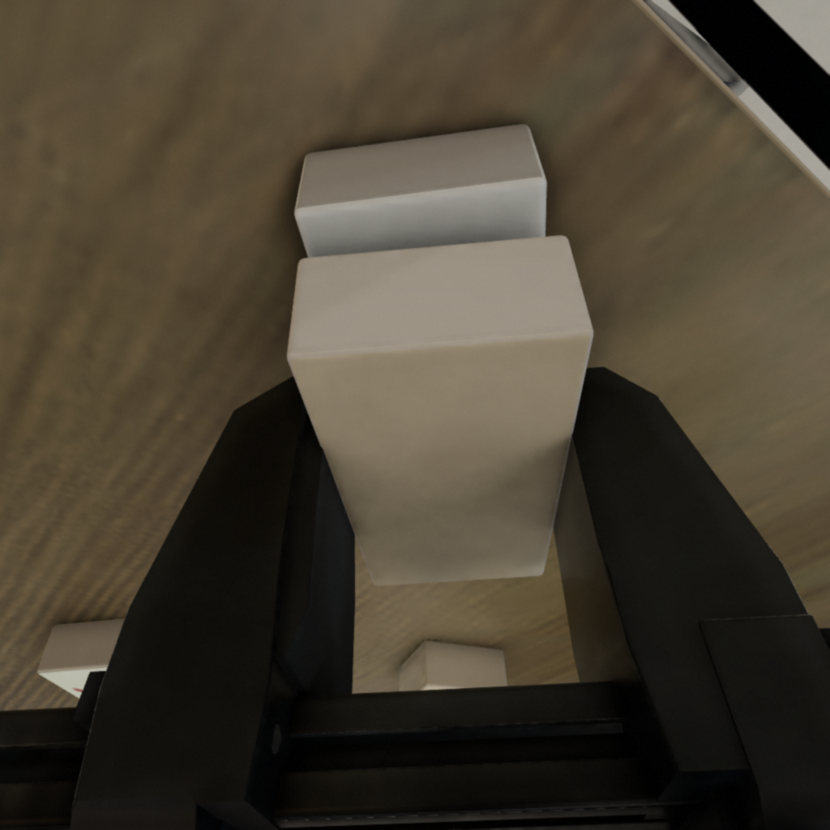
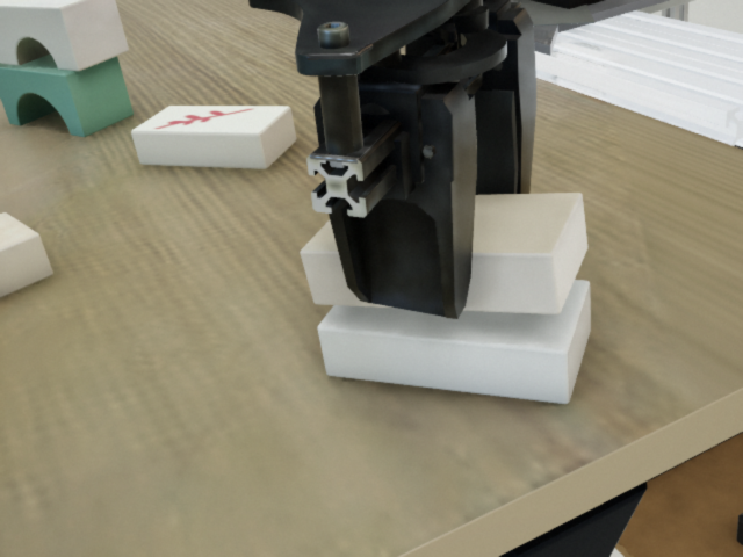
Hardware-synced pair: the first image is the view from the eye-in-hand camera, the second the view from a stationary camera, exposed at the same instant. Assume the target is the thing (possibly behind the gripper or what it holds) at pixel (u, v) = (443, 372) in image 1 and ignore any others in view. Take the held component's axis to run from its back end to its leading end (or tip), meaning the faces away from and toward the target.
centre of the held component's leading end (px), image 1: (444, 408)
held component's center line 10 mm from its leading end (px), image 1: (448, 467)
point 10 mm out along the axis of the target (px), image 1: (447, 422)
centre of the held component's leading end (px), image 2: (449, 277)
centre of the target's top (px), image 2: (453, 302)
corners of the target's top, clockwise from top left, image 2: (361, 263), (591, 278), (569, 352), (315, 327)
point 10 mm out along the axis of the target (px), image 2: (449, 267)
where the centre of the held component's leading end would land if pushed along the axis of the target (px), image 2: (452, 302)
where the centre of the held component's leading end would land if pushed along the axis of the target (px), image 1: (441, 375)
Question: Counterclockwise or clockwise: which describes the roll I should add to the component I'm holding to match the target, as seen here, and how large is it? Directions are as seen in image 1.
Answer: Counterclockwise, 3°.
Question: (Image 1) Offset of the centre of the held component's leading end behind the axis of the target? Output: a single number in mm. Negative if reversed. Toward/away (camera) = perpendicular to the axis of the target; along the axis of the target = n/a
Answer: 0.5
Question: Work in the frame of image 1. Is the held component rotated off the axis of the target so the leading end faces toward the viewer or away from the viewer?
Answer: toward
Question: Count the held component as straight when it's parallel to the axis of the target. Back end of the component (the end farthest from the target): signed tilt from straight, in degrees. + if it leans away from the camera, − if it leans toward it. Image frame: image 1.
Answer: 5°
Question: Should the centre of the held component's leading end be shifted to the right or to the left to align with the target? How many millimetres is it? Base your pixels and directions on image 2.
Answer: right, 0.4 mm
